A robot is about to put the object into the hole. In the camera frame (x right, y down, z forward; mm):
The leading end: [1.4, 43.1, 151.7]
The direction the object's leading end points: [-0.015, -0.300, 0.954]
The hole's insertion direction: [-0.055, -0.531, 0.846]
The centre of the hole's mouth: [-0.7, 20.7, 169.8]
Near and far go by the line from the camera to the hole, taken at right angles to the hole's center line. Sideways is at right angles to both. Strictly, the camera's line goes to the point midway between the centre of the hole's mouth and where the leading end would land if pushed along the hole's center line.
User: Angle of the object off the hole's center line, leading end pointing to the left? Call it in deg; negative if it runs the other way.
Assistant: -1
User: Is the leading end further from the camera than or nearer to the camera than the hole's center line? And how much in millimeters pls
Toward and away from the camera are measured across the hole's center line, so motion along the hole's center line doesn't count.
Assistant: 9.4 mm further
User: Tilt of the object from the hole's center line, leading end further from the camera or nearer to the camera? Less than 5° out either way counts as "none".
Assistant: Further
